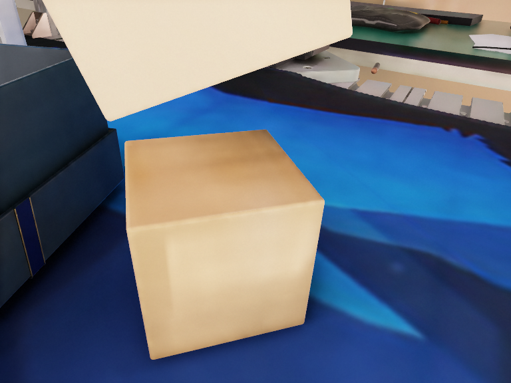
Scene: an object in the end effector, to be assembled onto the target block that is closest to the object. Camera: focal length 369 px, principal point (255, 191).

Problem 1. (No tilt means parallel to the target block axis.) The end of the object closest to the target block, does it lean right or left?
It leans right.

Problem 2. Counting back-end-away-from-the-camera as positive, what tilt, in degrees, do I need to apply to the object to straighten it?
3 degrees

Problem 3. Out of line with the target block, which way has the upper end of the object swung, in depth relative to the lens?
Toward the lens

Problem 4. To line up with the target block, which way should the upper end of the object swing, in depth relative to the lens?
Away from the lens

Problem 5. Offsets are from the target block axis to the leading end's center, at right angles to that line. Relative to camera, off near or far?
Near
